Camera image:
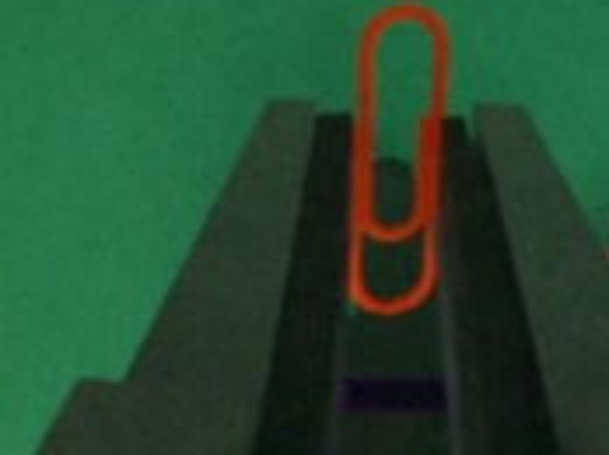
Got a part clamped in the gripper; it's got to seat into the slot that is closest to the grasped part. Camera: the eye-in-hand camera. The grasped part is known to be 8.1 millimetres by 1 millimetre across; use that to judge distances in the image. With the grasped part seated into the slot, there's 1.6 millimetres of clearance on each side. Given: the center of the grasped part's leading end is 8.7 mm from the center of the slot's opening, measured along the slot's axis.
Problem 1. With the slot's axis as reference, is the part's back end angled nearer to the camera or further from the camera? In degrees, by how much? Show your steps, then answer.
If it were straight, the part would be seen about 57° from end-on
It's seen about 58° from end-on
Its back end leans 58 - 57 = 1° further from the camera, so its leading end points nearer to the camera
Final answer: further, 1 degree
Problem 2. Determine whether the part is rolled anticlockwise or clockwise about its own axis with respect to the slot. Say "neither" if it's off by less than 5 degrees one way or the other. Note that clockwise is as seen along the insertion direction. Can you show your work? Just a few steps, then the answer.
Across its leading end, its midline runs from x=357, y=317 to x=423, y=309
Matched to the slot, that would run from x=356, y=313 to x=424, y=313
So it's rolled about 13° anticlockwise
Final answer: anticlockwise
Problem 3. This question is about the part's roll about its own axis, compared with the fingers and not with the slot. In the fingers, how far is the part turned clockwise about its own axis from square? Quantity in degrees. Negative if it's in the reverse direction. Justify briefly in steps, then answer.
Across its leading end, its midline runs from x=357, y=317 to x=423, y=309
Square in the fingers, that would run from x=356, y=312 to x=424, y=313
So it's rolled about 15° anticlockwise
Final answer: -15
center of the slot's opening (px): x=404, y=394
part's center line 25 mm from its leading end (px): x=398, y=36
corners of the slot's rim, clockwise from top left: x=342, y=380, x=464, y=380, x=468, y=408, x=342, y=408
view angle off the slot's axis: 53 degrees
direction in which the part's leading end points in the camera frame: [0.00, 0.95, 0.31]
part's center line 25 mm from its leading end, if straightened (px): x=399, y=37
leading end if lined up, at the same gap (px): x=408, y=315
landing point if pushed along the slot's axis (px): x=387, y=392
